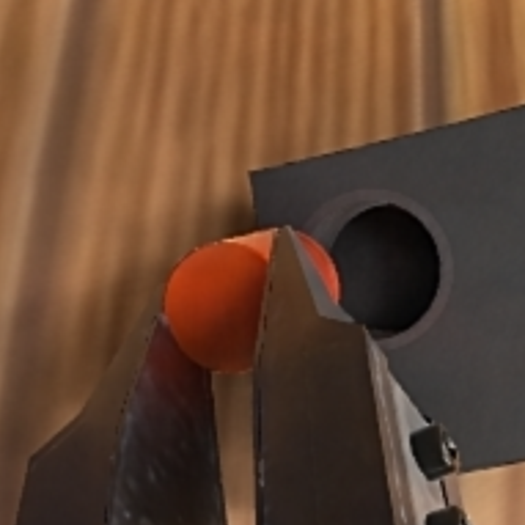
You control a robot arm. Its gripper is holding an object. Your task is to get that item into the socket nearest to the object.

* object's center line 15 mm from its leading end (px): (247, 300)
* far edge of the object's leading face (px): (220, 295)

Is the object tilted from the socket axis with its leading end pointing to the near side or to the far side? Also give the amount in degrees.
far side, 2°

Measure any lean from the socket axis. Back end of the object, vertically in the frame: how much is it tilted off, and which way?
4°, down

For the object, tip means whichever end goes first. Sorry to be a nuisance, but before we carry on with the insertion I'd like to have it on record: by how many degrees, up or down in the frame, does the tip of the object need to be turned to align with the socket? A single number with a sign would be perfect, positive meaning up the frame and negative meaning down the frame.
-4°

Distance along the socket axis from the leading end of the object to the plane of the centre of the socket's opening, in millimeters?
Can't tell exactly from nearly end-on: about 0 to 7 mm. A side view would settle it.

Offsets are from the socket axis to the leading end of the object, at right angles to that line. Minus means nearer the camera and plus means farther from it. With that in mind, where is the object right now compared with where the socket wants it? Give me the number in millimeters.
+13.2 mm
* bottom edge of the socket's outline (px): (379, 340)
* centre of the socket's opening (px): (370, 270)
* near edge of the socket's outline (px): (440, 259)
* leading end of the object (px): (278, 288)
